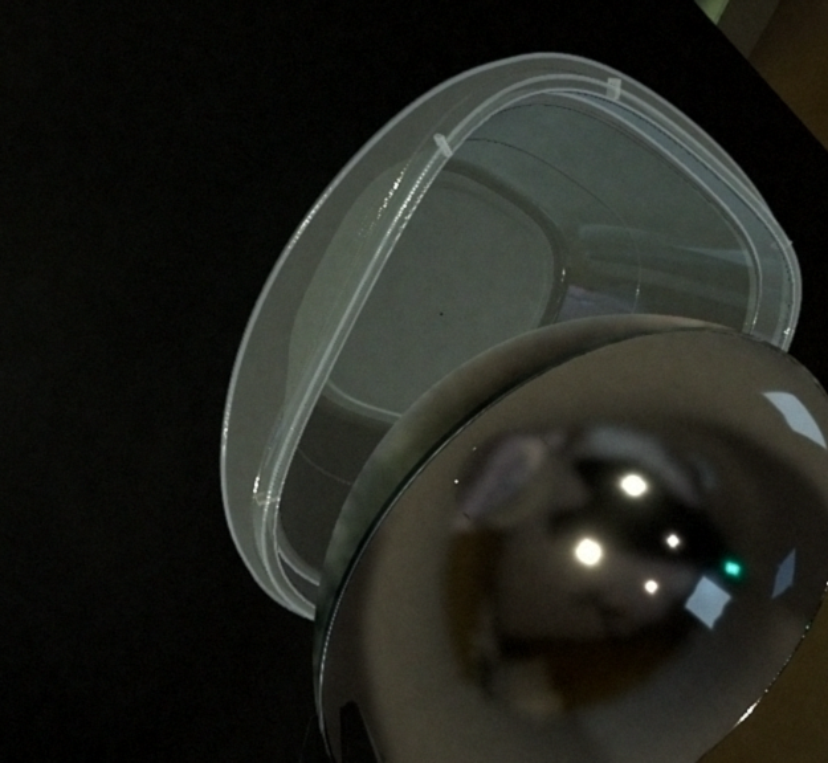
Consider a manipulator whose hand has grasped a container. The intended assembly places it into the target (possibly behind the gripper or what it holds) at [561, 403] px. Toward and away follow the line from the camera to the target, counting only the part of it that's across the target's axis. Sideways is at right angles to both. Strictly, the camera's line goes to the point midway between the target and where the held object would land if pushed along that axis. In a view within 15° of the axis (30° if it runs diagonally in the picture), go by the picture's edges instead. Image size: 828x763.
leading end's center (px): [505, 478]
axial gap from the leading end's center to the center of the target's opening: 4 mm
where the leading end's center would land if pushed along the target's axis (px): [498, 471]
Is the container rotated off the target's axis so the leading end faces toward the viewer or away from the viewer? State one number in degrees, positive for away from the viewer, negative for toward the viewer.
8.8
